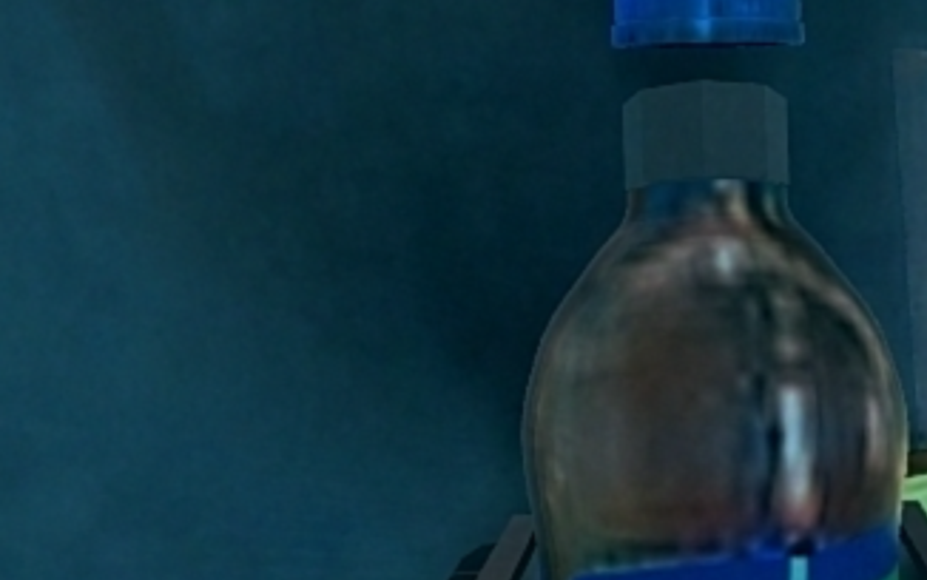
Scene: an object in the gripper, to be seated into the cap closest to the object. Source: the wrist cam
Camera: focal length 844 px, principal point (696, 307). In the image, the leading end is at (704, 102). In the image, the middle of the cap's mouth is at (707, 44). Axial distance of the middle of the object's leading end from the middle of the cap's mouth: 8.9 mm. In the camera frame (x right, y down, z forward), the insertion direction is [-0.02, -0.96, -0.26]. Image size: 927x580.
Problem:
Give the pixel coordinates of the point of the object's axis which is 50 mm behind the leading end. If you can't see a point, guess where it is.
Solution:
(714, 417)
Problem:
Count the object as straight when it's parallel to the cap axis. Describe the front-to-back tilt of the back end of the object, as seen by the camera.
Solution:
Leaning toward the camera
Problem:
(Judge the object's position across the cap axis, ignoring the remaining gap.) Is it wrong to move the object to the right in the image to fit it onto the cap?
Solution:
No
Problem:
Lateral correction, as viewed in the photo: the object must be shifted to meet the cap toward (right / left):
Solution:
Right
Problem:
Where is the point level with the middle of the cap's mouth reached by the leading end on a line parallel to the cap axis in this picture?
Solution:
(703, 43)
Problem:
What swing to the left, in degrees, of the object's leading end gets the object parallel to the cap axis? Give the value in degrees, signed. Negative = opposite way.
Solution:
-1
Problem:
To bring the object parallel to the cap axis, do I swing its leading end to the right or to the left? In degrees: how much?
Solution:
Right, 1°
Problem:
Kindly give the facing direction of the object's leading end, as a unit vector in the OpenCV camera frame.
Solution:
[-0.03, -1.00, 0.00]
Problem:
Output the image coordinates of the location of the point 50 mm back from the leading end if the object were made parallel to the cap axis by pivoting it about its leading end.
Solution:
(709, 397)
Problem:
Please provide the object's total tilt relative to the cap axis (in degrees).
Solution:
15°
